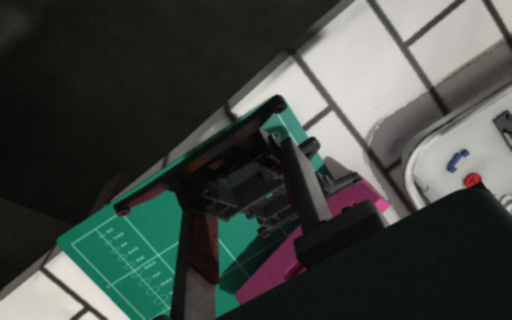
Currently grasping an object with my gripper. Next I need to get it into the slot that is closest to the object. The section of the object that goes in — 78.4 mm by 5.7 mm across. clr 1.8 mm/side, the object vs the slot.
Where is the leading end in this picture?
x=310, y=207
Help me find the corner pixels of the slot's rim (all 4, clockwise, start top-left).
x=353, y=200, x=361, y=208, x=288, y=284, x=281, y=275
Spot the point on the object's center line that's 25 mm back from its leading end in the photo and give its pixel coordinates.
x=297, y=201
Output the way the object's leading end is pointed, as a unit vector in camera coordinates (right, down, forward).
[0.43, 0.25, 0.87]
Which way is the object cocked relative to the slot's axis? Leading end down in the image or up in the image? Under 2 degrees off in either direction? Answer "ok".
ok
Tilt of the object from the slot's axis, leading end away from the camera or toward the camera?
away
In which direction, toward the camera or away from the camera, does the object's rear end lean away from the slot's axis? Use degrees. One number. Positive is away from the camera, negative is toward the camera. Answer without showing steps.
-10.6
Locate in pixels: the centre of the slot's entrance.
x=320, y=243
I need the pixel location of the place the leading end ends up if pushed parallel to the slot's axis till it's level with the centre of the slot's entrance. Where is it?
x=338, y=220
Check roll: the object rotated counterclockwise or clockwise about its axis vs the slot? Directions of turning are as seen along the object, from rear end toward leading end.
clockwise
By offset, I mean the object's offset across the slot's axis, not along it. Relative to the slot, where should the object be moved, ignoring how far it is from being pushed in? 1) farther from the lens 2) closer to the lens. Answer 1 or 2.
1
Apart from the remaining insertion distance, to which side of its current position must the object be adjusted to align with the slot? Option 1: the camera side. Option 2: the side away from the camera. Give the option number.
2
